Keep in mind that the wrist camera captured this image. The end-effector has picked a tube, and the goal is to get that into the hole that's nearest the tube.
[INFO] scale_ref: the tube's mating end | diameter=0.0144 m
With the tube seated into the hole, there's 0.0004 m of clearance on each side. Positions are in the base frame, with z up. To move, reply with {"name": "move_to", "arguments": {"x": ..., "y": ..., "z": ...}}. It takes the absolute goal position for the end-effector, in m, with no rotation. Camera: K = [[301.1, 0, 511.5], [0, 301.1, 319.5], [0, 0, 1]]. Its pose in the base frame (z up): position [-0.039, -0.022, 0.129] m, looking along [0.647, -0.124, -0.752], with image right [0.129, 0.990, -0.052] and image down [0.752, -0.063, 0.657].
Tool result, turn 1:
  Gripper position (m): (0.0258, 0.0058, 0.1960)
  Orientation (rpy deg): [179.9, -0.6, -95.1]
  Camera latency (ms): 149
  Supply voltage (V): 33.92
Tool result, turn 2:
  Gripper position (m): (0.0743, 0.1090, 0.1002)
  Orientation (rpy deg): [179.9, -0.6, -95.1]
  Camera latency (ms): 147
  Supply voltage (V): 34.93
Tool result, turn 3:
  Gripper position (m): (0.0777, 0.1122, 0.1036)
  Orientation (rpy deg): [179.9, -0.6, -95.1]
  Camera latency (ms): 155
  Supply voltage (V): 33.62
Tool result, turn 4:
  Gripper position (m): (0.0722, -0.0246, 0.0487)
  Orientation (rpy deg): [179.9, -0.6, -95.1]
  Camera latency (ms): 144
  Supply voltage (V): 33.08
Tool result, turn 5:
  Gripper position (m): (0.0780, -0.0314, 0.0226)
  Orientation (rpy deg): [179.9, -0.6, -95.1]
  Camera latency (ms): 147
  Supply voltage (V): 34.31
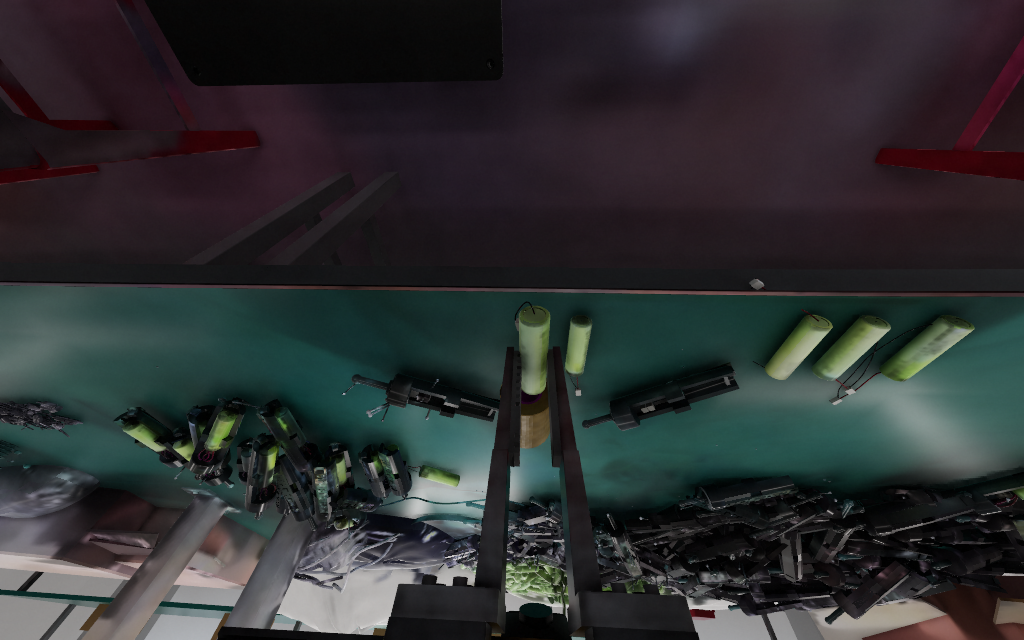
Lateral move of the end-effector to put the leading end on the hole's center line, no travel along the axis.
{"name": "move_to", "arguments": {"x": 0.0777, "y": -0.0347, "z": 0.0189}}
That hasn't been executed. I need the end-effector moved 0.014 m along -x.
{"name": "move_to", "arguments": {"x": 0.0640, "y": -0.0314, "z": 0.0226}}
